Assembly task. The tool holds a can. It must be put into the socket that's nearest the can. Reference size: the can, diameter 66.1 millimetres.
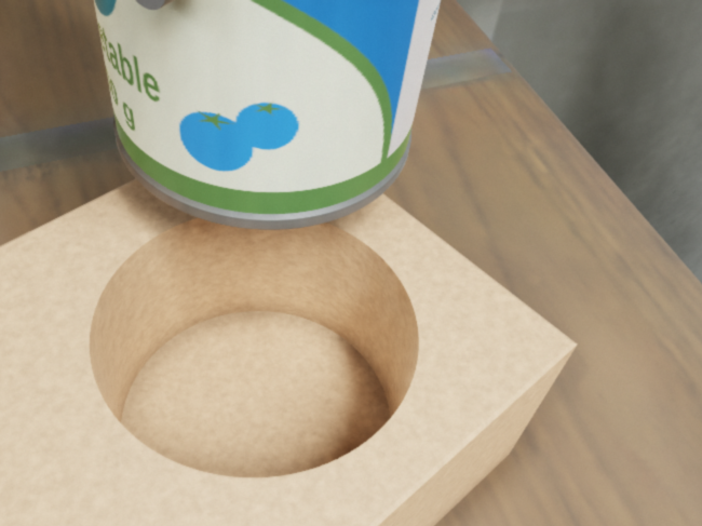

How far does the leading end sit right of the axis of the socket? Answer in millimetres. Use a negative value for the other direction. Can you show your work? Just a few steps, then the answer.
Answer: Leading end at (265, 124), socket at (257, 325)
Gap along the axis ≈ 16.1 mm
Pushed straight in, it lands at (264, 177)
Its miss has a component of 7.6 px right
Scale that way ≈ 4.44 px/mm
Offset = 7.6 / 4.44 = 1.7 mm
Answer: 1.7

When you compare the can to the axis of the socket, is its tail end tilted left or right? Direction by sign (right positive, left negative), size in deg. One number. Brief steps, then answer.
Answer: Leading end at (265, 124)
20 mm back along its center line: (267, 44)
If it were straight, that would be at (265, 44)
The difference has a component of 1.6 px right
At about 4.91 px/mm, that's 1.6 / 4.91 = 0.3 mm
Its tail end leans asin(0.3 / 20) = 1° that way, so its leading end points left
Answer: 1

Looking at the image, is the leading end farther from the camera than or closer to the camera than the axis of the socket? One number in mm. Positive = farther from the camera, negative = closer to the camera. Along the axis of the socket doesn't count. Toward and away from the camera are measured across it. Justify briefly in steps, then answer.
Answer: Leading end at (265, 124), socket at (257, 325)
Gap along the axis ≈ 16.1 mm
Pushed straight in, it lands at (264, 177)
Its miss has a component of 146.7 px farther from the camera
Scale that way ≈ 3.29 px/mm
Offset = 146.7 / 3.29 = 44.6 mm
Answer: 44.6

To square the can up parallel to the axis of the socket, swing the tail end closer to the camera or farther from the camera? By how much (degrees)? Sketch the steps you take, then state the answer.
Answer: Leading end at (265, 124)
20 mm back along its center line: (267, 44)
If it were straight, that would be at (265, 44)
The difference has a component of 0.2 px closer to the camera
At about 2.81 px/mm, that's 0.2 / 2.81 = 0.1 mm
Its tail end leans asin(0.1 / 20) = 0° that way
Answer: 0°

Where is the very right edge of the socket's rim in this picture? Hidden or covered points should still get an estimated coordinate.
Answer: (417, 325)

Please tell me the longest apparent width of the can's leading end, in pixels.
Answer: 294

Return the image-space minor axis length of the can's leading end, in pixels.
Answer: 190

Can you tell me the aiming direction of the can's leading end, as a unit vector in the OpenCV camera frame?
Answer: [-0.08, 0.60, 0.80]

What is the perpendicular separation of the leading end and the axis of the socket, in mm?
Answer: 44.6
